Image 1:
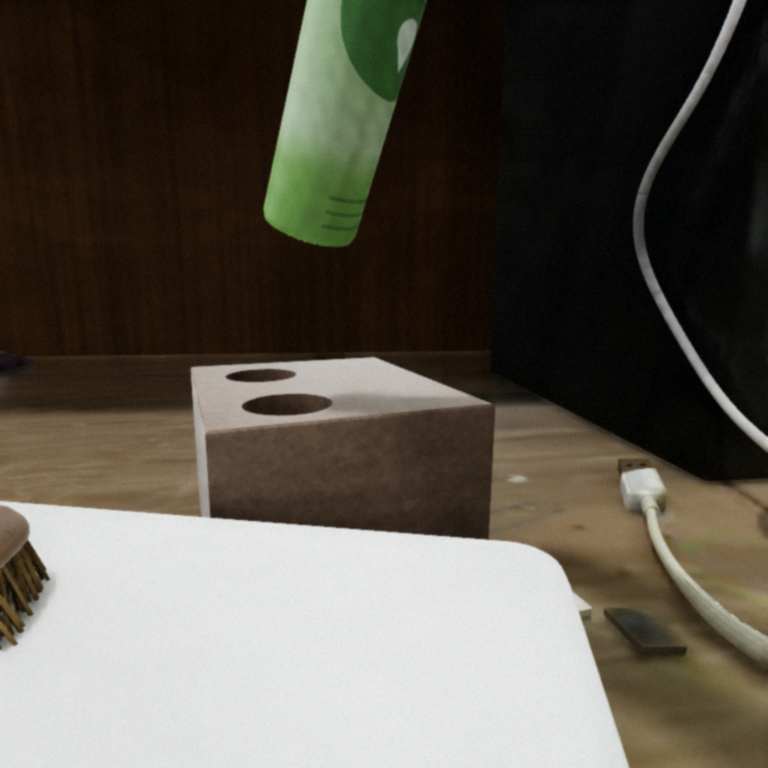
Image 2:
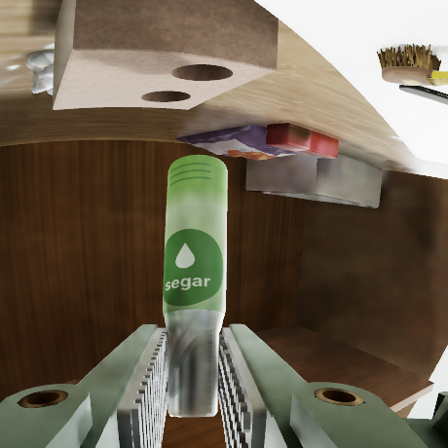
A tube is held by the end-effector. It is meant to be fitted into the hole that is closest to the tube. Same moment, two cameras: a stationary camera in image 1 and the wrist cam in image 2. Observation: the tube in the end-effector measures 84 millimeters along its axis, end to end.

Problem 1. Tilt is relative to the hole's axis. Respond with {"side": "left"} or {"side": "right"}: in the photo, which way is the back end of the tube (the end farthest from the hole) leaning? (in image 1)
{"side": "right"}
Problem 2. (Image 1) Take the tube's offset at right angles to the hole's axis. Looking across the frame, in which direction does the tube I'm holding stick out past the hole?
To the right.
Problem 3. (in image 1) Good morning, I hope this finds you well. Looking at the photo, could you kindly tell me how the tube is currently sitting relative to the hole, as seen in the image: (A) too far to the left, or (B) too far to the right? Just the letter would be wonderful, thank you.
B
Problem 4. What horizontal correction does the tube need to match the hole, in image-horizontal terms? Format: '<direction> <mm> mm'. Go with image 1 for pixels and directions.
left 5.4 mm
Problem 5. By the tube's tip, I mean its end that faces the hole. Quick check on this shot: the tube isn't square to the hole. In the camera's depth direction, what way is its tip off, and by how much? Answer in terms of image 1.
Away from the camera, 23°
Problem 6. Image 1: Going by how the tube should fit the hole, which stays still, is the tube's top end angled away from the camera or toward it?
The top end is angled 23 degrees toward the camera.
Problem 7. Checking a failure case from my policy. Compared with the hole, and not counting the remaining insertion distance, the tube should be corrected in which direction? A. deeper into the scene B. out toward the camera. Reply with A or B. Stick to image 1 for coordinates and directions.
A
